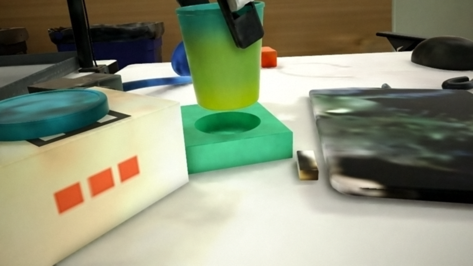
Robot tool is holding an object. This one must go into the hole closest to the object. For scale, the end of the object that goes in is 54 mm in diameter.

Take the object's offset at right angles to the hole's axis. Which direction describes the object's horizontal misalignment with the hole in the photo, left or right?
Right
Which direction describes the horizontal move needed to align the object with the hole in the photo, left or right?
Left
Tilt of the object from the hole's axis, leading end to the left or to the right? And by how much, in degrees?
1.4° right
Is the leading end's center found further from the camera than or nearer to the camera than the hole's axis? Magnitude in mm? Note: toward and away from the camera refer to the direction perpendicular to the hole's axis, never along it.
Hard to tell from this view: probably between 15.0 mm nearer and 3.0 mm nearer. I'd look again from closer, or from another side.
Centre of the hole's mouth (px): [227, 122]
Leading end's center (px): [228, 101]
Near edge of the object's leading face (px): [228, 111]
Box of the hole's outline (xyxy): [194, 111, 260, 134]
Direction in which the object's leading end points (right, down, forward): [0.07, 0.91, 0.40]
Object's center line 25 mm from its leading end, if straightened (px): [226, 71]
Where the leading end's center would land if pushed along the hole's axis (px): [229, 124]
